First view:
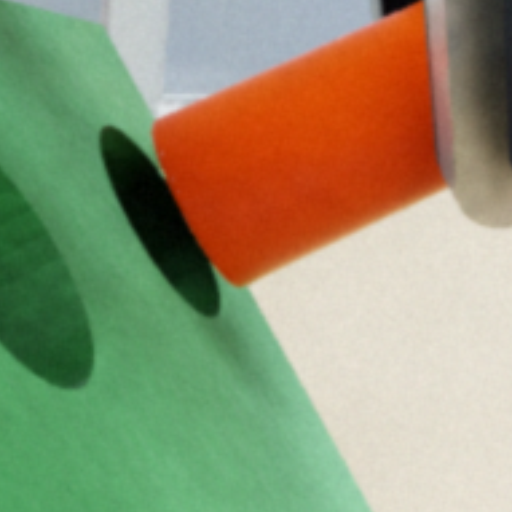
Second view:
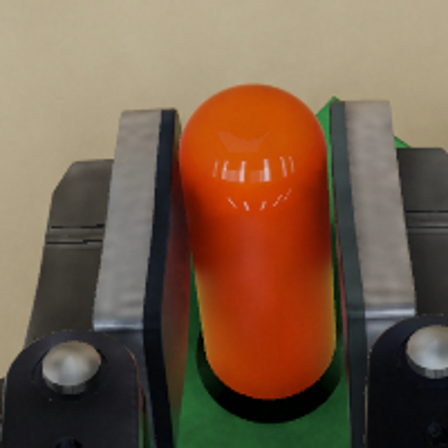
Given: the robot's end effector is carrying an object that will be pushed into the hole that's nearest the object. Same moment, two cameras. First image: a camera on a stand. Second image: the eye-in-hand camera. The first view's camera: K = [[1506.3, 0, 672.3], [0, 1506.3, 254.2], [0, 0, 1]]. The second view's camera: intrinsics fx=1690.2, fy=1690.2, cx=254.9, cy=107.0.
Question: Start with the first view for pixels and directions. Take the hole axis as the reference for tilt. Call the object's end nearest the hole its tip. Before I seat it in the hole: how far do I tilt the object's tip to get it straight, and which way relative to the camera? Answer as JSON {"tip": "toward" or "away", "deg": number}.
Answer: {"tip": "away", "deg": 3}

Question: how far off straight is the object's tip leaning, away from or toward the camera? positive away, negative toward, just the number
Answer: -3°

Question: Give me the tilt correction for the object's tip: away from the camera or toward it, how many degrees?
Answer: Away from the camera, 3°

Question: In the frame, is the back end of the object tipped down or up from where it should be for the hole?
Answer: down

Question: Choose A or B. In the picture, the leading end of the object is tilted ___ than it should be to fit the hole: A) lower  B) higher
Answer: B

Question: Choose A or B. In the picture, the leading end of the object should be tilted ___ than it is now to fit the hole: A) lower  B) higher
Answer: A
